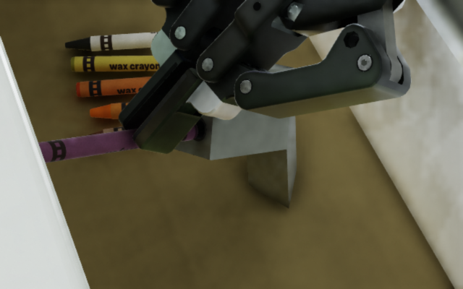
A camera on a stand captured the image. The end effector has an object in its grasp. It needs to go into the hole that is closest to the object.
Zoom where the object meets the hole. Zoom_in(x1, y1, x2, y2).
zoom_in(150, 70, 250, 170)
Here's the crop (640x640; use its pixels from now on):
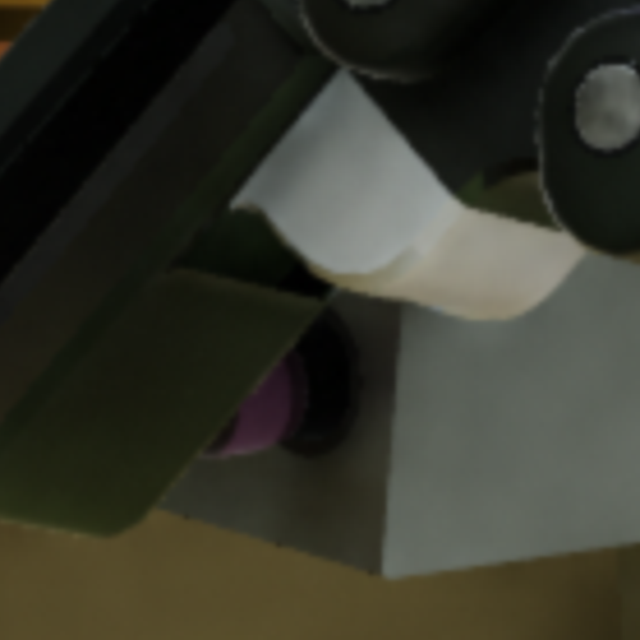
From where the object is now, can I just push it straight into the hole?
Yes. It's lined up and straight, so push it straight in.
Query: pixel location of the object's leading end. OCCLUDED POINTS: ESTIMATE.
(272, 386)
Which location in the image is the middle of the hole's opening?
(304, 376)
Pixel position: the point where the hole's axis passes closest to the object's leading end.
(273, 379)
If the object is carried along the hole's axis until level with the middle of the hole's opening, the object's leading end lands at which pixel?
(303, 382)
